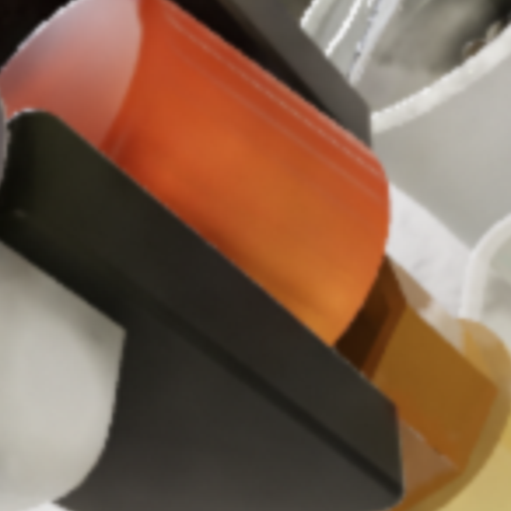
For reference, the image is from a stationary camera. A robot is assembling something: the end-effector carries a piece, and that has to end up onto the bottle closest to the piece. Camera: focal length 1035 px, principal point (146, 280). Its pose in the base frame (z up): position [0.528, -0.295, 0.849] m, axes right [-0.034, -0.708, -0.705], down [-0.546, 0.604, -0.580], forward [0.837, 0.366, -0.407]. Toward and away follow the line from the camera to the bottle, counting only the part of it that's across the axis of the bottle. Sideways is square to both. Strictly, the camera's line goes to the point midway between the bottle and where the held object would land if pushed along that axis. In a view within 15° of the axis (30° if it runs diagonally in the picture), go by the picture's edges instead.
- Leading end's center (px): (262, 269)
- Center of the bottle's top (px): (306, 344)
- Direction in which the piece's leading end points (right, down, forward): [0.70, 0.48, 0.53]

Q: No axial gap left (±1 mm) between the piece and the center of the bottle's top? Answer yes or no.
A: No
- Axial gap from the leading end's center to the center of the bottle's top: 0.0074 m
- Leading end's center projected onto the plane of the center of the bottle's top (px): (325, 325)

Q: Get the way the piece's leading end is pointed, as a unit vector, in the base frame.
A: [0.16, -0.01, -0.99]

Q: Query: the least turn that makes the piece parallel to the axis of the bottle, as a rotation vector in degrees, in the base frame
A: [1, 9, 0]

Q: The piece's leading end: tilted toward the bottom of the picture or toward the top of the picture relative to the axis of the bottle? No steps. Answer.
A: Up

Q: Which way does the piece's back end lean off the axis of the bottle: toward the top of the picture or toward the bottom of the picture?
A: Down

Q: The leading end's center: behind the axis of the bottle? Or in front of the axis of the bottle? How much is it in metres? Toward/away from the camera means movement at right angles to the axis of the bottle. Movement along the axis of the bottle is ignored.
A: In front, 0.0002 m

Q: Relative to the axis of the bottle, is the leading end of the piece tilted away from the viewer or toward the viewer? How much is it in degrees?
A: Away, 8.5°

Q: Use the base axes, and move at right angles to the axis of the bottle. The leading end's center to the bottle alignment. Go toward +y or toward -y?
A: +y

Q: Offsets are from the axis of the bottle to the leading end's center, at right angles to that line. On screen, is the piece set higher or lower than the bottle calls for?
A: higher

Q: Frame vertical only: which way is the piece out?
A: Toward the top
